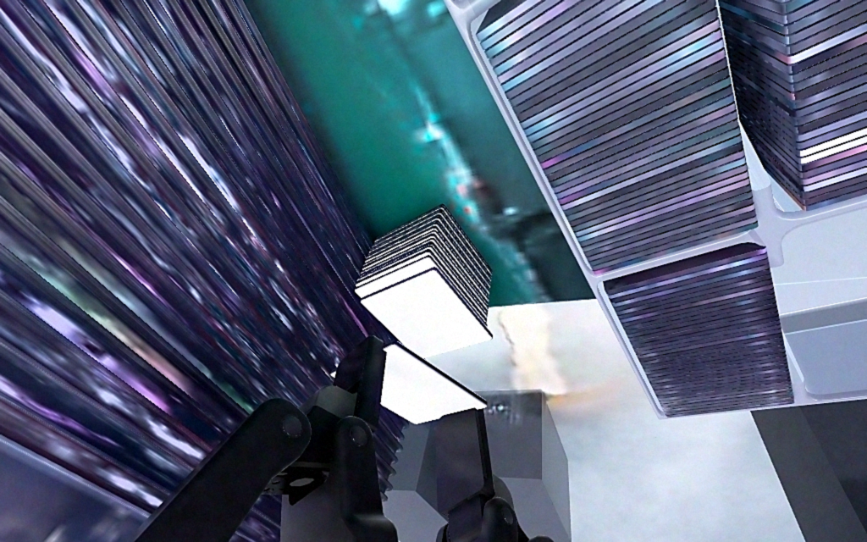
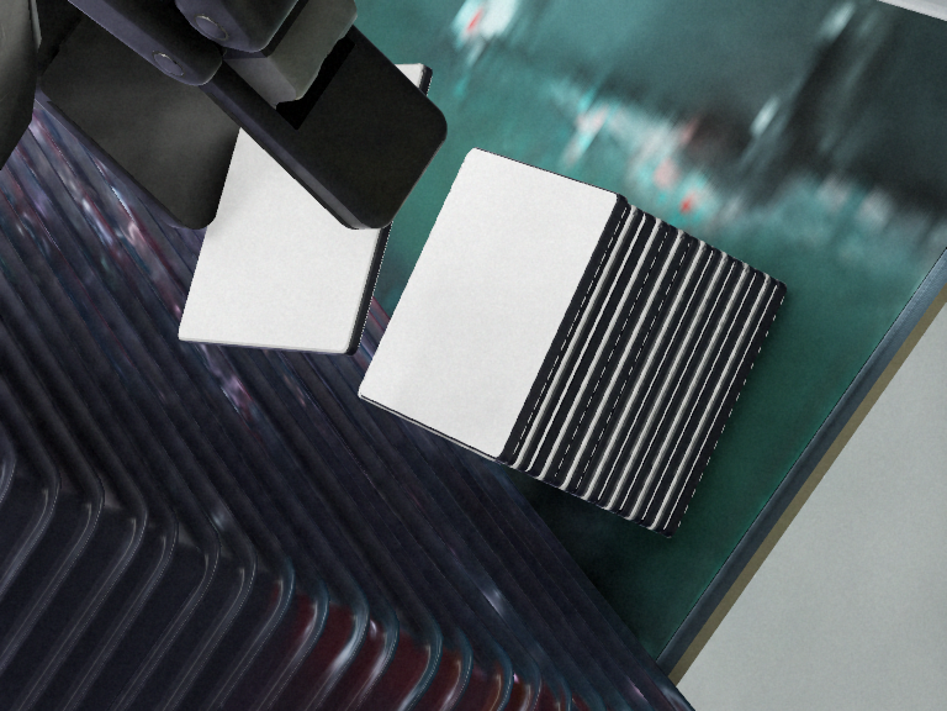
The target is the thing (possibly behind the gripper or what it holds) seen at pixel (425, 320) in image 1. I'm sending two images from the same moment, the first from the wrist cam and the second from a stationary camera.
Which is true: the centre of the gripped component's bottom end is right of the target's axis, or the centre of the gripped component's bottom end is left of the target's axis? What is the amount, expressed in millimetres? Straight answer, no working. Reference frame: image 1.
0 mm

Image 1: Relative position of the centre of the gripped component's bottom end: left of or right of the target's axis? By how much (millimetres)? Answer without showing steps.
0 mm

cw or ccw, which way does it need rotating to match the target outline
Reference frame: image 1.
cw

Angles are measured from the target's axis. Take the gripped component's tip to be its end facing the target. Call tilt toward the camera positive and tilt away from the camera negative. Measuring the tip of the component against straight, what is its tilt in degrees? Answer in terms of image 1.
+5.7°

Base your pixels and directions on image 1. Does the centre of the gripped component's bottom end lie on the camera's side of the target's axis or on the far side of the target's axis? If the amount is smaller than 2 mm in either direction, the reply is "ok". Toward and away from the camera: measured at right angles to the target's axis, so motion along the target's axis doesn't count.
ok
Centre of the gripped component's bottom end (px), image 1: (407, 385)
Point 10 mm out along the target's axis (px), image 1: (420, 336)
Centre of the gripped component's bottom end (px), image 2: (307, 209)
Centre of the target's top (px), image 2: (484, 297)
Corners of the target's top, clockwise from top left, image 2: (471, 143), (621, 191), (497, 462), (355, 395)
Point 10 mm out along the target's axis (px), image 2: (435, 273)
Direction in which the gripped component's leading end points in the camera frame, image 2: [0.77, 0.28, 0.58]
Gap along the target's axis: 36 mm
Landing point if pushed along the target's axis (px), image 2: (485, 295)
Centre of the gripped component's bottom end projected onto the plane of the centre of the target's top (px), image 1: (426, 320)
